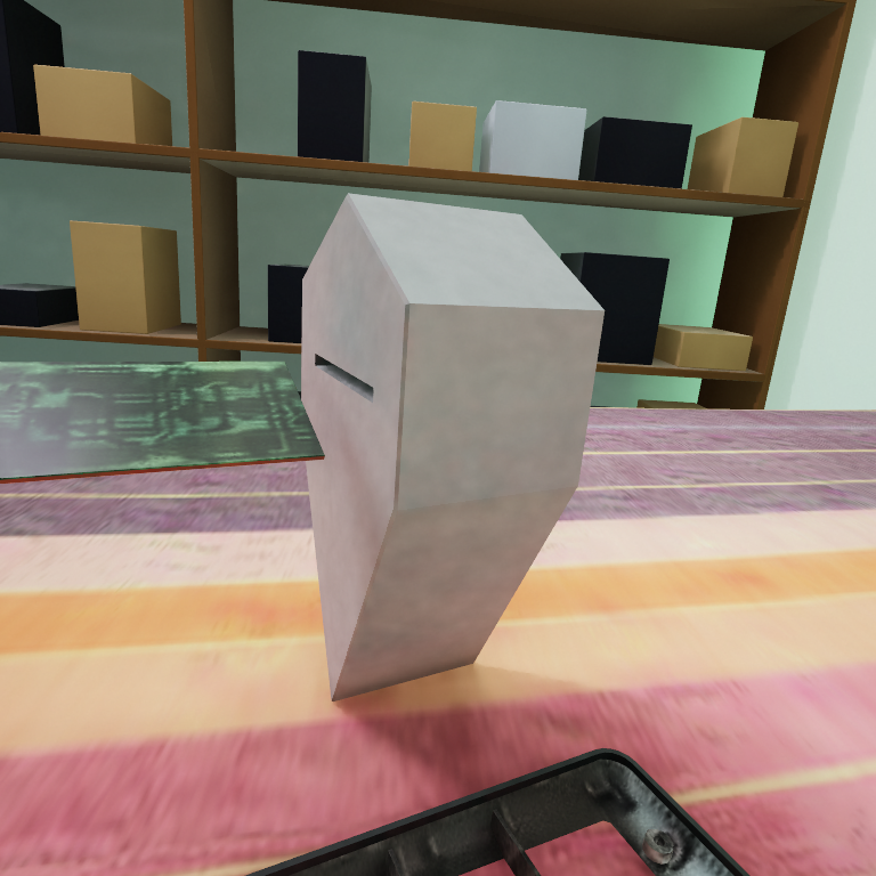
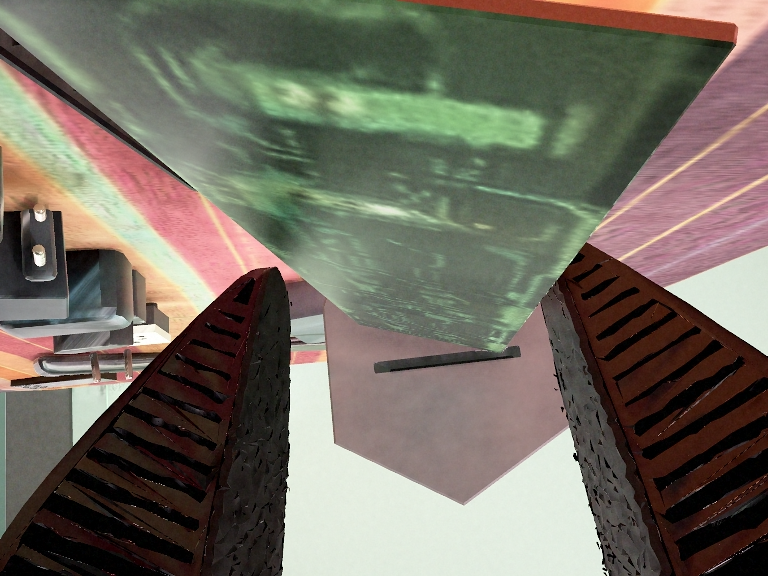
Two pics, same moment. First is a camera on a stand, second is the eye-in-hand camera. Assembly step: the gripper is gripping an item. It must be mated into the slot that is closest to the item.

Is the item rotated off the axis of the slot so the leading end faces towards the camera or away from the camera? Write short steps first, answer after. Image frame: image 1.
If it were straight, the item would be seen about 75° from end-on
It's seen about 77° from end-on
Its tail end leans 77 - 75 = 2° away from the camera, so its leading end points towards the camera
Answer: Towards

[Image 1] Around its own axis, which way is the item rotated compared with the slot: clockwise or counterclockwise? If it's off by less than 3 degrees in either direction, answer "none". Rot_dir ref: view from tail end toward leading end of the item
Clockwise

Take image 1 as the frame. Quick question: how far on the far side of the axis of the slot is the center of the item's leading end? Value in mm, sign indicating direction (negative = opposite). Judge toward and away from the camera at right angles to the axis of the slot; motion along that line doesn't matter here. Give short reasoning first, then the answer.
Leading end at (302, 405), slot at (340, 375)
Gap along the axis ≈ 10.0 mm
Pushed straight in, it lands at (344, 403)
Its miss has a component of 2.7 px towards the camera
Scale that way ≈ 1.36 px/mm
Offset = 2.7 / 1.36 = 2.0 mm
Answer: -2.0

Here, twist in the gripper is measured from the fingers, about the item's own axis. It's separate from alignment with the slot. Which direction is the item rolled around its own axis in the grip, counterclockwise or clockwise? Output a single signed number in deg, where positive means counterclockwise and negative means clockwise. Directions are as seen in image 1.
-18
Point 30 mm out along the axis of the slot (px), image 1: (207, 378)
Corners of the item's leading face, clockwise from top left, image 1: (284, 360), (325, 455), (325, 460), (284, 365)
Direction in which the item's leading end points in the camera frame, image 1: [0.90, -0.06, 0.44]
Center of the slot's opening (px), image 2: (446, 359)
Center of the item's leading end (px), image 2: (429, 336)
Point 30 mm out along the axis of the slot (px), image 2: (440, 350)
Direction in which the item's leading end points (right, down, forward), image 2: [0.12, 0.18, 0.98]
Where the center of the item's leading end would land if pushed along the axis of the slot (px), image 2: (431, 340)

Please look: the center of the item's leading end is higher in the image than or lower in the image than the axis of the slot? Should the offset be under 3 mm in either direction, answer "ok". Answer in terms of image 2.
Higher

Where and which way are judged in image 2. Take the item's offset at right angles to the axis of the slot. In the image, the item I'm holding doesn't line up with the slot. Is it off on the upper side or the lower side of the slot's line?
upper
